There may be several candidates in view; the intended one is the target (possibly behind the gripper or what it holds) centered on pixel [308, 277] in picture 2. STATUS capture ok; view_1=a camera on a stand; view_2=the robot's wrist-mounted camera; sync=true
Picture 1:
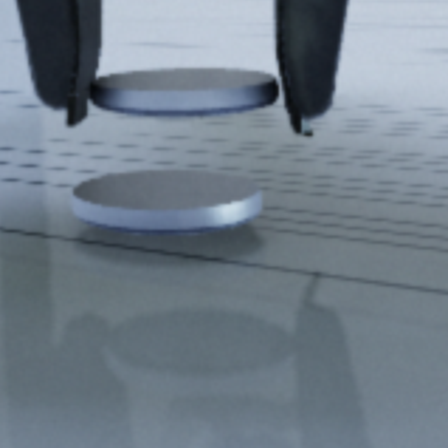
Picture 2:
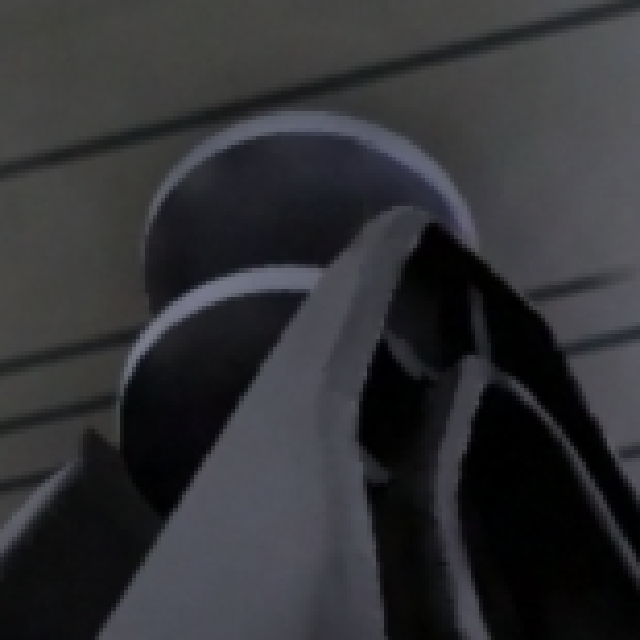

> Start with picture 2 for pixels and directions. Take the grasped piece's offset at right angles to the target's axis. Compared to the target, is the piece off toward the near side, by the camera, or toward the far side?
Toward the far side, 3 mm.
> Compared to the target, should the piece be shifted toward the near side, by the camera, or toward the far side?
Toward the near side, 3 mm.
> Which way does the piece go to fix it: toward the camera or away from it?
Toward the camera, 3 mm.
